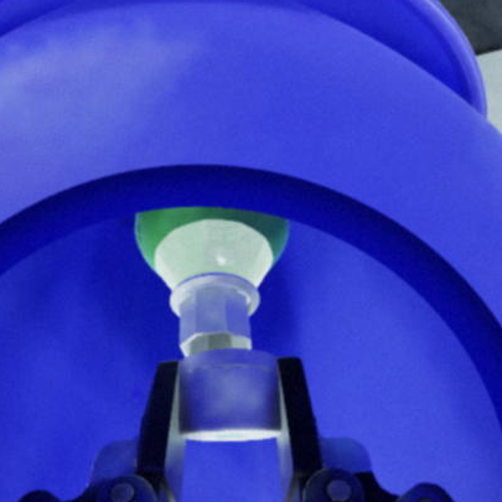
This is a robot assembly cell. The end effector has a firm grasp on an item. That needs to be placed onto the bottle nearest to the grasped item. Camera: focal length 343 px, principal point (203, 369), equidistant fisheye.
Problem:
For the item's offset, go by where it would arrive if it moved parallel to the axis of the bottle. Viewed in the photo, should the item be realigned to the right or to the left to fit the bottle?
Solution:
Left

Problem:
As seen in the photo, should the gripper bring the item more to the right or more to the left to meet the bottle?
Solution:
It should bring it more to the left.

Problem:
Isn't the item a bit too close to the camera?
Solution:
Yes

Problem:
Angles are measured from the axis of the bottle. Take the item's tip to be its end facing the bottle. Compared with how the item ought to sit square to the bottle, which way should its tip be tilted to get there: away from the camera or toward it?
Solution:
Away from the camera

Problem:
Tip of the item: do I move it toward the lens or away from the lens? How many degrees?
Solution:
Away from the lens, 6°
